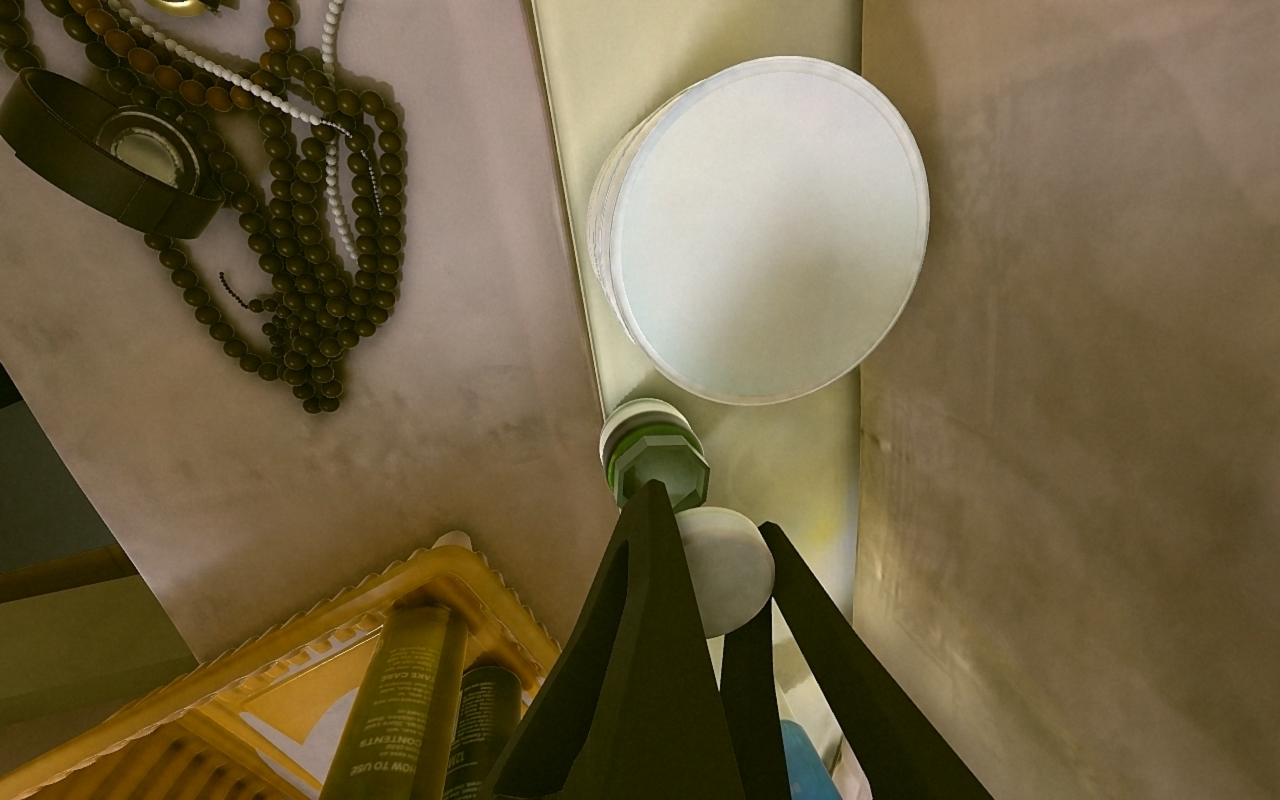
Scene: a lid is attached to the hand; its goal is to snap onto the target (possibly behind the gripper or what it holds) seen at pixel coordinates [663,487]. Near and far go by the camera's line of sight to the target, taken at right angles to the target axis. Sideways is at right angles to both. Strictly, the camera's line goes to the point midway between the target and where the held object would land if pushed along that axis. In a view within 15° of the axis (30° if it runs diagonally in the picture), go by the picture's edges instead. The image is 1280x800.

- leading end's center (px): [698, 562]
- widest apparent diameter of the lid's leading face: 137 px
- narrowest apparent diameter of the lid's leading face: 102 px
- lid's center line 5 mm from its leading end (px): [703, 577]
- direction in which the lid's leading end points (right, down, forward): [-0.16, -0.41, 0.90]
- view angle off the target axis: 34°
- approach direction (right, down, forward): [-0.18, -0.37, 0.91]
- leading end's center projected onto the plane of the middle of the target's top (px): [674, 507]
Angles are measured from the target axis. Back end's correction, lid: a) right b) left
a
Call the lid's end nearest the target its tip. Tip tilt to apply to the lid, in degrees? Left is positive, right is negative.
+2°
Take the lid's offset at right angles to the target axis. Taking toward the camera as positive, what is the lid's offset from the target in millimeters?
-7.7 mm
